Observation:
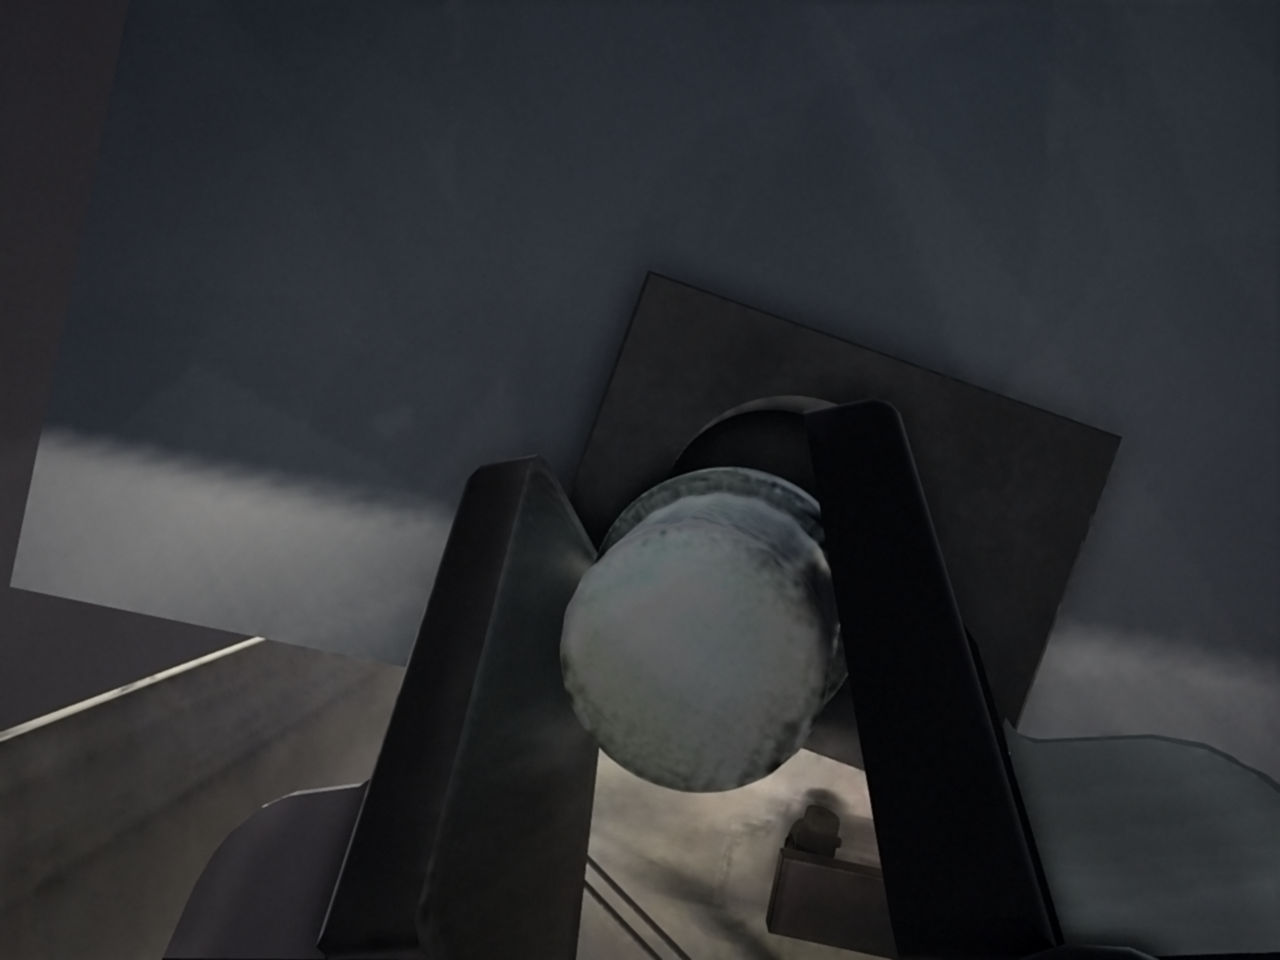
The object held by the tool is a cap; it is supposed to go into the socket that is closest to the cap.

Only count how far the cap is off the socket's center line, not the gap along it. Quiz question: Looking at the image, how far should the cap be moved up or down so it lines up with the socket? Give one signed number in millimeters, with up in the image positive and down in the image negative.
+6 mm

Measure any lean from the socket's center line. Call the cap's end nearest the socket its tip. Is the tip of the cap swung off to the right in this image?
Yes.

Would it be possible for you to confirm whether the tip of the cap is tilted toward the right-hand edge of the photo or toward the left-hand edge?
It is tilted toward the right-hand edge.

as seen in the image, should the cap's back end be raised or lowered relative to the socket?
it should be raised.

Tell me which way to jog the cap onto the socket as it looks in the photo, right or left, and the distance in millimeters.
Right, 7 millimeters

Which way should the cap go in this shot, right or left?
It should go right.
